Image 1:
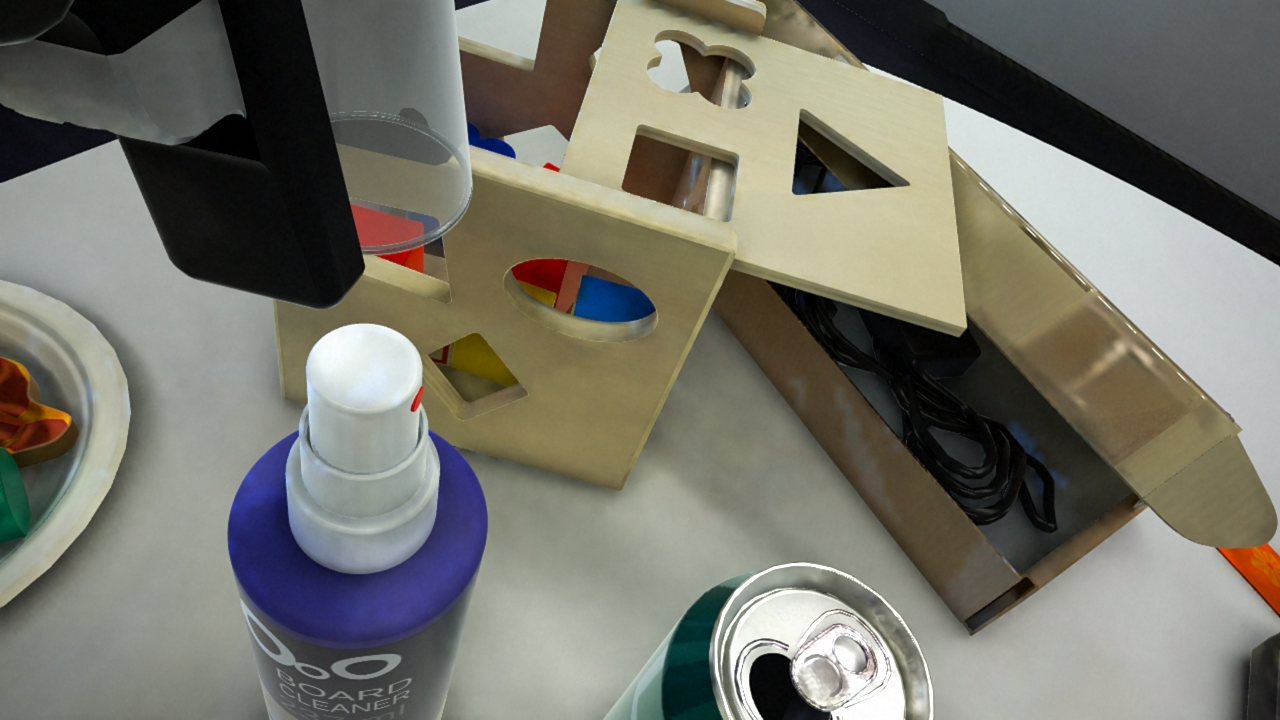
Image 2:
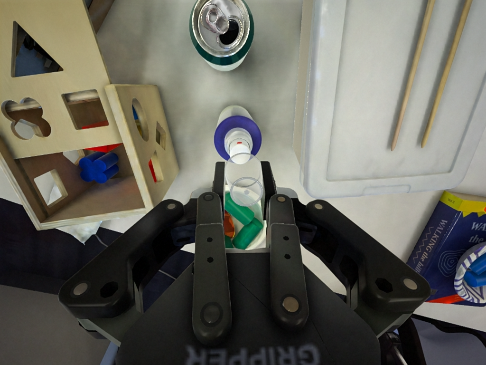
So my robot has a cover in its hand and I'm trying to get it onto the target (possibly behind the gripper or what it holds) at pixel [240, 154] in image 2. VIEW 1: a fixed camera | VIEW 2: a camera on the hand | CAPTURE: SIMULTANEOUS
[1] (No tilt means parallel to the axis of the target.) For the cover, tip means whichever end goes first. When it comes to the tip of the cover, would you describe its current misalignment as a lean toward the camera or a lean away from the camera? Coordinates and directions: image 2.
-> Toward

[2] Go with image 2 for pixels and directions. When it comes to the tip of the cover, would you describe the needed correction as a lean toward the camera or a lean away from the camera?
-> Away
